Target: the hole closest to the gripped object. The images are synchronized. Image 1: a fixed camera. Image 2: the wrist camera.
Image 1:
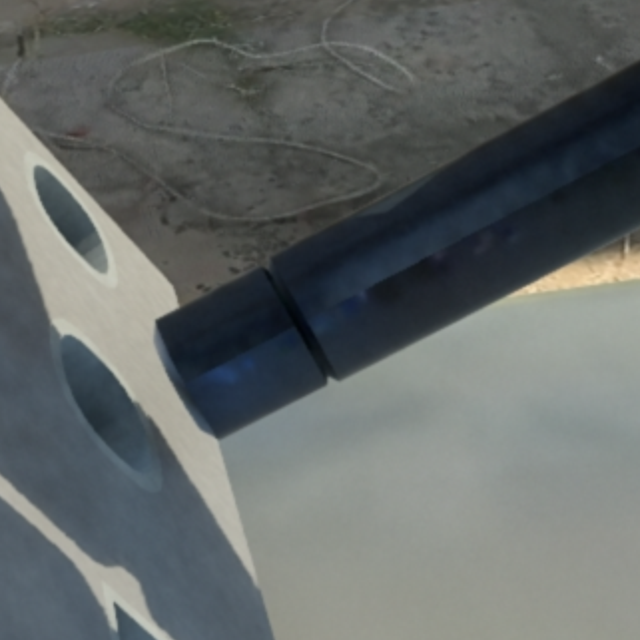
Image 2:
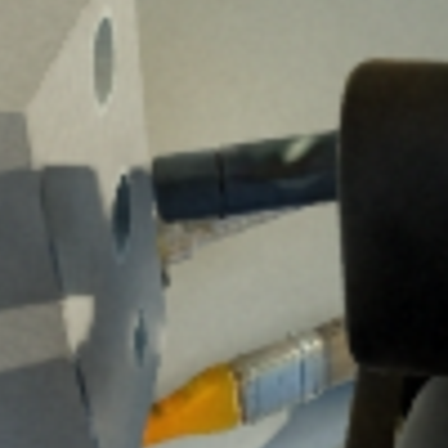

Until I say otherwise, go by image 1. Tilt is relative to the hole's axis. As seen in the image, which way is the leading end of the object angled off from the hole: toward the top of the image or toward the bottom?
top
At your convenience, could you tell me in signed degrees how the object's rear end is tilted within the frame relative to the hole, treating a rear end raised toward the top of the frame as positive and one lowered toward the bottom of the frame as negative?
-4°
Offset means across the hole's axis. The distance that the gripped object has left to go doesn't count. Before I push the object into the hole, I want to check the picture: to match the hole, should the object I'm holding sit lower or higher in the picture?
higher
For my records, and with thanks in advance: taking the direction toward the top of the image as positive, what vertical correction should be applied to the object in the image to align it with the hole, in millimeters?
+1.9 mm
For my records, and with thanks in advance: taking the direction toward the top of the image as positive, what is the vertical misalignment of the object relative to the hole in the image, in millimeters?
-1.9 mm
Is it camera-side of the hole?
No.
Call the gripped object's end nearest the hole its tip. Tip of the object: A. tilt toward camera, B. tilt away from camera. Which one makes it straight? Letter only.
B
